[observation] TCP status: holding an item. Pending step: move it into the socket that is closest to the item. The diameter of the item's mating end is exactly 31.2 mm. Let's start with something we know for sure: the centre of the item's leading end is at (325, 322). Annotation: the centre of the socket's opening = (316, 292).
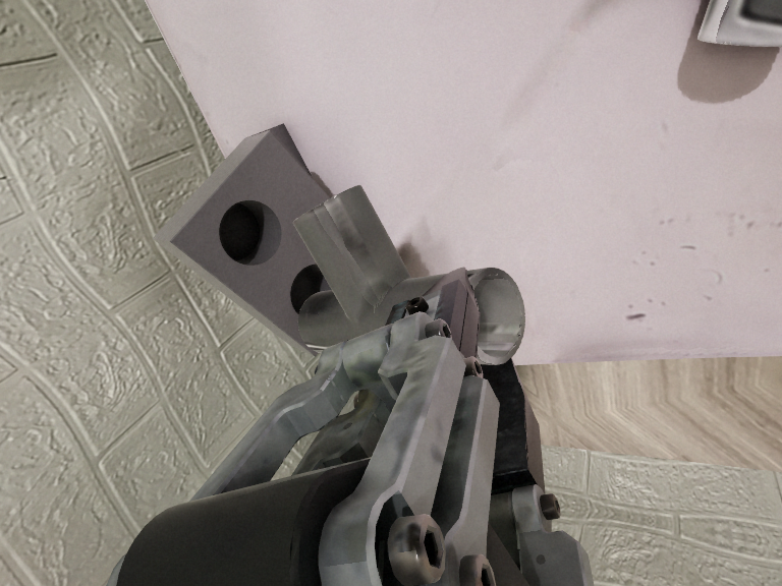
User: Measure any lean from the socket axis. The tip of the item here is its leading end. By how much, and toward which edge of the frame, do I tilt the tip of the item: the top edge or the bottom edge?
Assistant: 11° toward the top edge
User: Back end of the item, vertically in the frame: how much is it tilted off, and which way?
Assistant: 11°, up
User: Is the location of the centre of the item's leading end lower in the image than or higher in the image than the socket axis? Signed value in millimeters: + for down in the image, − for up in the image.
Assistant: 13.7
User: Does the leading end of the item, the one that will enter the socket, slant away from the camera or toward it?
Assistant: away
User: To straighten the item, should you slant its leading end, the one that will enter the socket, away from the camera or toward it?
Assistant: toward
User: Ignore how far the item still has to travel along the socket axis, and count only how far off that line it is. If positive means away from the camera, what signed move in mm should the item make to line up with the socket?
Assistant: +9.5 mm
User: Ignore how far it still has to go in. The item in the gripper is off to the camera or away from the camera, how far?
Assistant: To the camera, 9.5 mm.
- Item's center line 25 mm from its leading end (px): (353, 321)
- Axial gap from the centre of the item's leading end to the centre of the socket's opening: 32.1 mm
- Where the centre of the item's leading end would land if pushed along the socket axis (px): (295, 311)
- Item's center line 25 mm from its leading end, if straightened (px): (354, 331)
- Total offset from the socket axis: 16.7 mm
